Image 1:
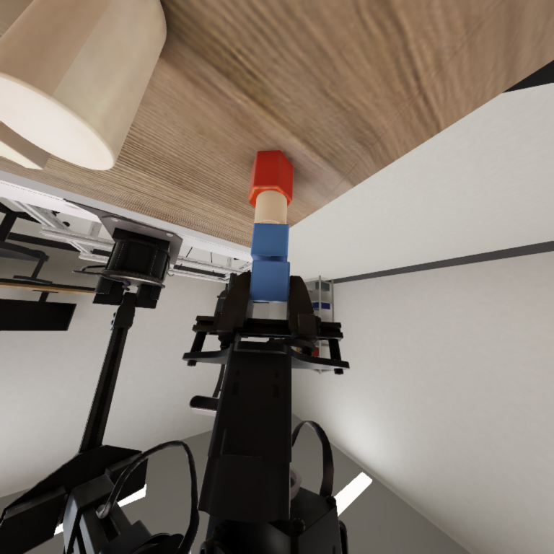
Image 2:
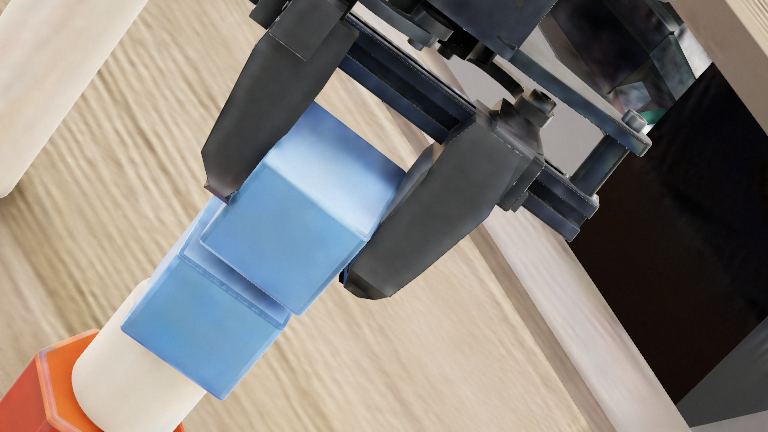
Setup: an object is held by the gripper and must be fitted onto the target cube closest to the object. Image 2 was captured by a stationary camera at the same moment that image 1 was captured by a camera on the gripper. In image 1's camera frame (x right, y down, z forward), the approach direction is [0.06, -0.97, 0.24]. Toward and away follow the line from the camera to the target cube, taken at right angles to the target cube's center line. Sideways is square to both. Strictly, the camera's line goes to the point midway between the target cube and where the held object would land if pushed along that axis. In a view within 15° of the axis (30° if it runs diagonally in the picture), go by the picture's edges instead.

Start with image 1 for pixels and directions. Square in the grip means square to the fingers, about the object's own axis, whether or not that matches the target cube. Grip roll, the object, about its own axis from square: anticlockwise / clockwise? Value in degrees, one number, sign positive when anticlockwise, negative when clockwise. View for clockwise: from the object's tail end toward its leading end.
-1
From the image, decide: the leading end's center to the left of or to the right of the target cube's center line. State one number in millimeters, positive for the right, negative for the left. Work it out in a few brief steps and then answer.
Leading end at (271, 265), target cube at (270, 261)
Gap along the axis ≈ 4.2 mm
Pushed straight on, it lands at (272, 260)
Its miss has a component of 2.1 px to the right
Scale that way ≈ 1.16 px/mm
Offset = 2.1 / 1.16 = 1.8 mm
Final answer: 1.8
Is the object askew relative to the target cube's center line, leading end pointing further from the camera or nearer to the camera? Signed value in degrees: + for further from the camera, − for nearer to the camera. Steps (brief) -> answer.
If it were straight, the object would be seen about 72° from end-on
It's seen about 75° from end-on
Its tail end leans 75 - 72 = 3° further from the camera, so its leading end points nearer to the camera
Final answer: -3
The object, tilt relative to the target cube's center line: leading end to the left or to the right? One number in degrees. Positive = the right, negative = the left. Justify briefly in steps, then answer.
Leading end at (271, 265)
30 mm back along its center line: (269, 301)
If it were straight, that would be at (269, 301)
The difference has a component of 0.6 px to the right
At about 1.24 px/mm, that's 0.6 / 1.24 = 0.5 mm
Its tail end leans asin(0.5 / 30) = 1° that way, so its leading end points to the left
Final answer: -1
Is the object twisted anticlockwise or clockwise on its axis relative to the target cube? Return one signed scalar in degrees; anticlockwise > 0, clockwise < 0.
-2
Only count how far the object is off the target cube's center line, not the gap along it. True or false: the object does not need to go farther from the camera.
False
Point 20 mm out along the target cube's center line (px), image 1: (268, 284)
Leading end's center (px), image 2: (269, 246)
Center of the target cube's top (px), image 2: (250, 258)
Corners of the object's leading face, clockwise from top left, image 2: (241, 175), (340, 250), (298, 320), (195, 242)
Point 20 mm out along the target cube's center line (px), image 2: (295, 203)
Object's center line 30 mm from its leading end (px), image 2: (338, 166)
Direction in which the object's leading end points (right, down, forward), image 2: [-0.53, 0.60, 0.60]
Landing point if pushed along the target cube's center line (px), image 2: (260, 257)
